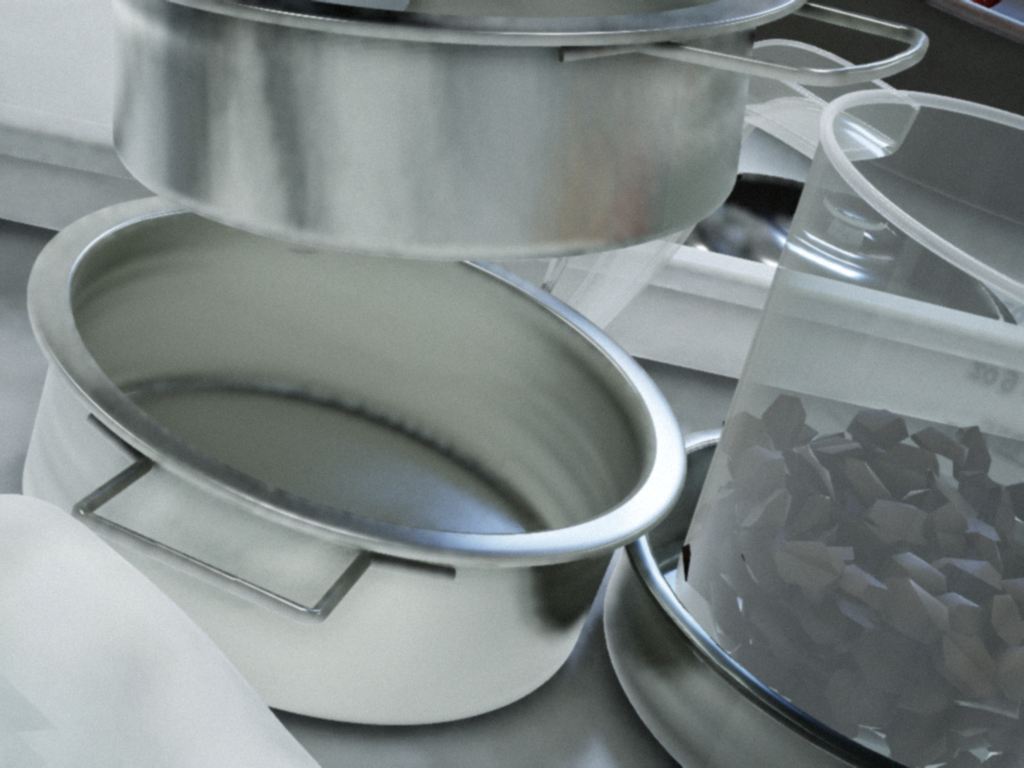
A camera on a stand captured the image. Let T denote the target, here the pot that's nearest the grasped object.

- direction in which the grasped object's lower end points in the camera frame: [-0.07, 0.91, 0.40]
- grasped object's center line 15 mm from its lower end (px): (433, 52)

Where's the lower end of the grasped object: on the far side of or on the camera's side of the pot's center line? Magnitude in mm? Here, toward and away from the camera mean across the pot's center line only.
0.5 mm to the camera's side
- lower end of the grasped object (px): (427, 159)

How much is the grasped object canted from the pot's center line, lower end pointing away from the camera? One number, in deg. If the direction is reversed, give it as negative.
-3

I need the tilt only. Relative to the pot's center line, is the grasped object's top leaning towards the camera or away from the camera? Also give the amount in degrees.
3 degrees away
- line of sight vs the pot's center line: 63 degrees
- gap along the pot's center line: 31.3 mm
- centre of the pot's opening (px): (370, 352)
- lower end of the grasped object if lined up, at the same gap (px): (434, 161)

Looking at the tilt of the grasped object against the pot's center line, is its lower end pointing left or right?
right

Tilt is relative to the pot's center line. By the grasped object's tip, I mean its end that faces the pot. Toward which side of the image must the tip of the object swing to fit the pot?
Left
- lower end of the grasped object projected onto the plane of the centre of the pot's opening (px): (363, 351)
